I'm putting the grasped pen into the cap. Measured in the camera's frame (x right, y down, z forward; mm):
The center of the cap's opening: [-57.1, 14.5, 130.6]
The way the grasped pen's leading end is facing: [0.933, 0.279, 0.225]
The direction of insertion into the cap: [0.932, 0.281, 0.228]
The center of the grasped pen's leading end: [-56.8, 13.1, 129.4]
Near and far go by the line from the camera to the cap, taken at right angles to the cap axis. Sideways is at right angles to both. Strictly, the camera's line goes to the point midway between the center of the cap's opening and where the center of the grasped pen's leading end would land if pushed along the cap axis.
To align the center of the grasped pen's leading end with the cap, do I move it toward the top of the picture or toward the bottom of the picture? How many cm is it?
Down, 0.12 cm
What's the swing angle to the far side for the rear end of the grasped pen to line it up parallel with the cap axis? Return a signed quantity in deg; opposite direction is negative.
0
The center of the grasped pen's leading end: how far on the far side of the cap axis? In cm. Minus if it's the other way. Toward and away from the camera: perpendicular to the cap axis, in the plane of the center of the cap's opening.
-0.14
